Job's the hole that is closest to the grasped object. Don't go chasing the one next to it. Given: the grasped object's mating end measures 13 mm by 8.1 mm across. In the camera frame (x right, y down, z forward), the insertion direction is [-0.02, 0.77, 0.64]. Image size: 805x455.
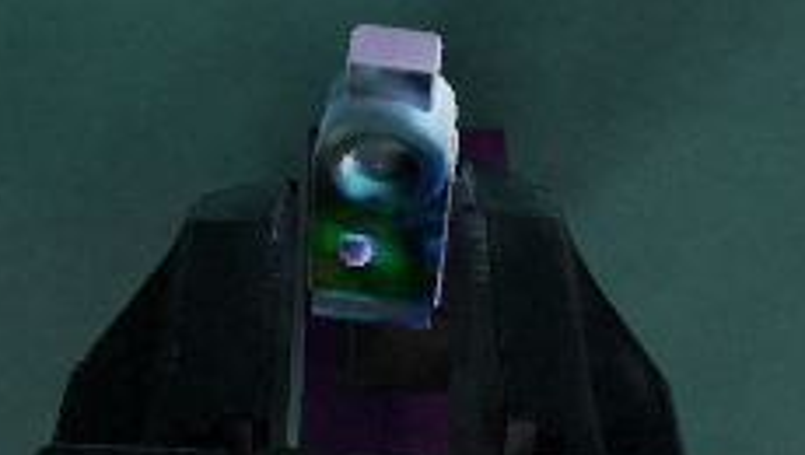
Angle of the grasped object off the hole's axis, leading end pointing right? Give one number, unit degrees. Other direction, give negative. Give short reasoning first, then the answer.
Leading end at (374, 291)
30 mm back along its center line: (391, 79)
If it were straight, that would be at (385, 76)
The difference has a component of 6.6 px right
At about 11.23 px/mm, that's 6.6 / 11.23 = 0.6 mm
Its back end leans asin(0.6 / 30) = 1° that way, so its leading end points left
Final answer: -1
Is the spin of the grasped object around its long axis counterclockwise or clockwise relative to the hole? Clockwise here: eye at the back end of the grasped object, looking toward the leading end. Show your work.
Across its leading end, its midline runs from (313, 282) to (435, 299)
Matched to the hole, that would run from (312, 289) to (436, 293)
So it's rolled about 8° clockwise
Final answer: clockwise
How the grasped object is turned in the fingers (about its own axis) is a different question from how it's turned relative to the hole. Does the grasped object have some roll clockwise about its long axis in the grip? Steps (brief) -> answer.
Across its leading end, its midline runs from (313, 282) to (435, 299)
Square in the fingers, that would run from (312, 288) to (436, 294)
So it's rolled about 6° clockwise
Final answer: yes
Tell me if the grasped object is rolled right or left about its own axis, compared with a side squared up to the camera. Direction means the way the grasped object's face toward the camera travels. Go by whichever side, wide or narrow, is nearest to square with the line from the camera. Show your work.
Across its leading end, its midline runs from (313, 282) to (435, 299)
Square to the camera, that would run from (313, 285) to (436, 296)
So it's rolled about 4° left
Final answer: left
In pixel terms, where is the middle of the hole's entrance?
(416, 350)
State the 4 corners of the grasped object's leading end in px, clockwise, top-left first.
(319, 251), (439, 268), (431, 332), (307, 314)
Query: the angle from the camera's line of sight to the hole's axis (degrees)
37
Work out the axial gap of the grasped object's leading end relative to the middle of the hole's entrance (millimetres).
9.5
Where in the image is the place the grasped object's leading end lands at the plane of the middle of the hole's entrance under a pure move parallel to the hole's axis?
(371, 349)
